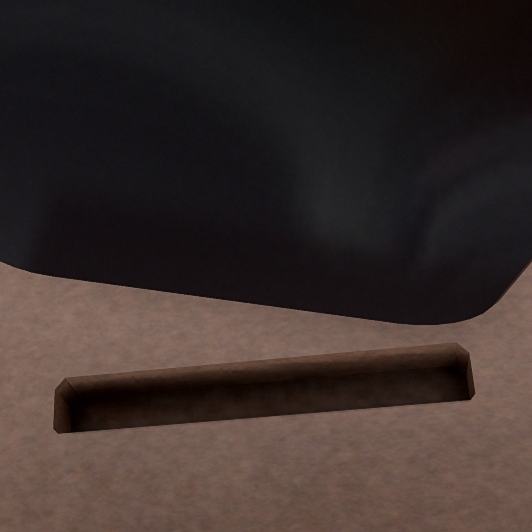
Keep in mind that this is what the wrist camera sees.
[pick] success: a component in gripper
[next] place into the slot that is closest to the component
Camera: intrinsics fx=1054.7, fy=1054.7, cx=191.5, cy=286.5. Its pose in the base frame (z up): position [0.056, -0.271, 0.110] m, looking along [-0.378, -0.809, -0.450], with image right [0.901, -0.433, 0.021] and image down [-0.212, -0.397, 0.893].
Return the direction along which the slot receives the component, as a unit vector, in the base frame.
[-0.26, -0.97, 0.00]
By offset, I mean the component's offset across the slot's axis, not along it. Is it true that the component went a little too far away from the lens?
Yes
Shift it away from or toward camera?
Toward
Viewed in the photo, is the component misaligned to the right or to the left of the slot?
Right
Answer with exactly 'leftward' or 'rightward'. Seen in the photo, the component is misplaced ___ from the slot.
rightward
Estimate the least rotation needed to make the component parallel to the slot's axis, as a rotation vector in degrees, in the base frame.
[-4, 1, 13]
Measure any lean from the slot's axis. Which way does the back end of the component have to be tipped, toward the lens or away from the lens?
Away from the lens
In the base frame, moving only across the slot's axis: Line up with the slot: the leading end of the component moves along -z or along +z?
+z
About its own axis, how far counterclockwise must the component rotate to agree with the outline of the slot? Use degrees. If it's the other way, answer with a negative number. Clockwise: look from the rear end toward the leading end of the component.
8.8
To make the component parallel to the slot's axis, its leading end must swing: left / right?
right
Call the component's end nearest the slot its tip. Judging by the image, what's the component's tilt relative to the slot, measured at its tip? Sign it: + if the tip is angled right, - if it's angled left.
-11.7°
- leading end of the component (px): (225,274)
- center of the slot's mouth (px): (256,388)
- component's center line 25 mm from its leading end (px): (240,199)
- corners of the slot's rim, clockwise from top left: (55,378), (467,341), (476,399), (52,434)
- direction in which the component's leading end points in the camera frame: [-0.05, 0.39, 0.92]
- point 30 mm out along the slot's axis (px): (231,322)
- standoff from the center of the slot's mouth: 39.1 mm
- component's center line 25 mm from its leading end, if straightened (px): (196,190)
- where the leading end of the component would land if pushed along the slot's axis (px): (258,368)
